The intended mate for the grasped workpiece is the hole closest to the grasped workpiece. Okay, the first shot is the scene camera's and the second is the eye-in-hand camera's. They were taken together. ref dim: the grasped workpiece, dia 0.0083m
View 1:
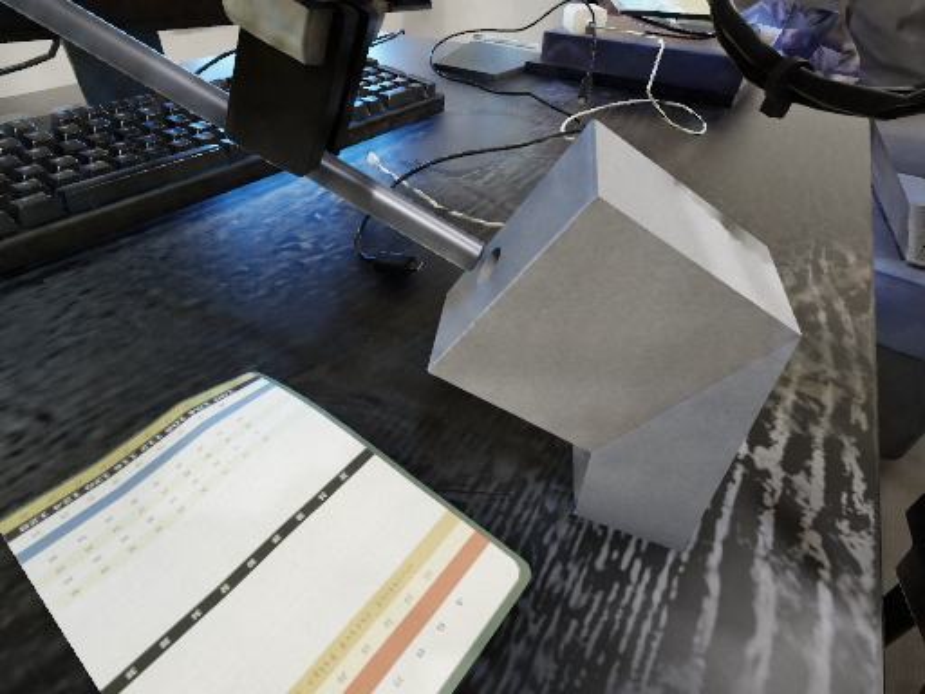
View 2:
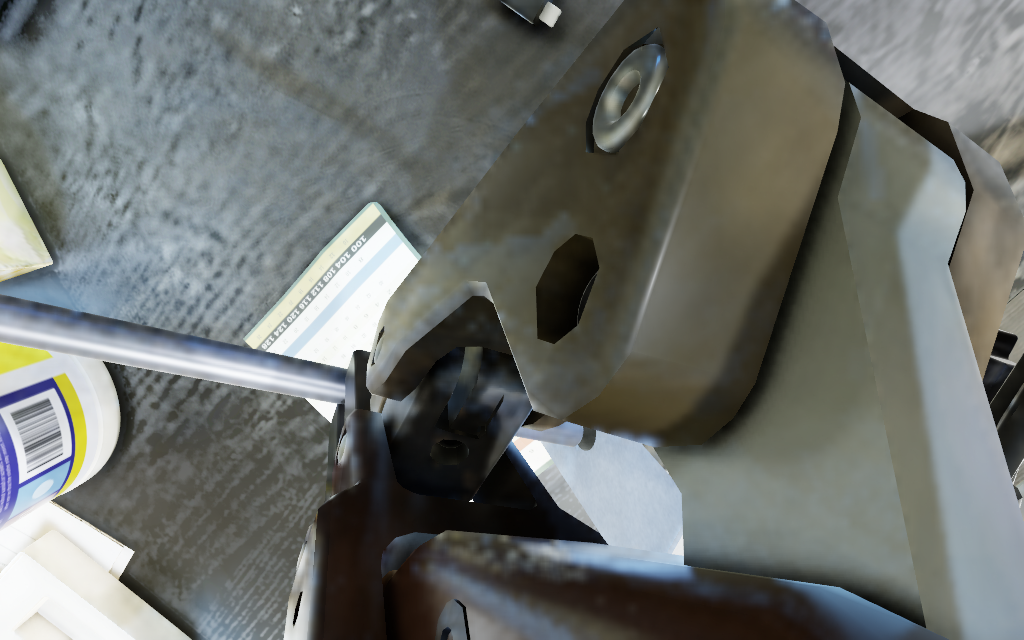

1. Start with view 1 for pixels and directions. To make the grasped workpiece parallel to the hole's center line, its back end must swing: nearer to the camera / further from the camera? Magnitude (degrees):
12° nearer
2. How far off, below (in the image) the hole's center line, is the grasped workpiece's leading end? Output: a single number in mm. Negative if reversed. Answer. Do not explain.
-0.1
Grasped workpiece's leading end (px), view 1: (479, 259)
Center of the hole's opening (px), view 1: (488, 265)
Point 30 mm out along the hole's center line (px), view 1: (386, 205)
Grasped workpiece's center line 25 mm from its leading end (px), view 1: (394, 209)
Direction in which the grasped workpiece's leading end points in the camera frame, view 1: [0.87, 0.49, 0.09]
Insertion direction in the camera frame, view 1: [0.85, 0.44, 0.30]
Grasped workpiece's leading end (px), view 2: (575, 432)
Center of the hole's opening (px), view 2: (584, 431)
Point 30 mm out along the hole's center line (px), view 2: (492, 437)
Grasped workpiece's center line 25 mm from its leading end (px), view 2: (499, 417)
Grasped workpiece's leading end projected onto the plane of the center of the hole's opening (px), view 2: (584, 432)
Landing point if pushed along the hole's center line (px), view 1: (489, 265)
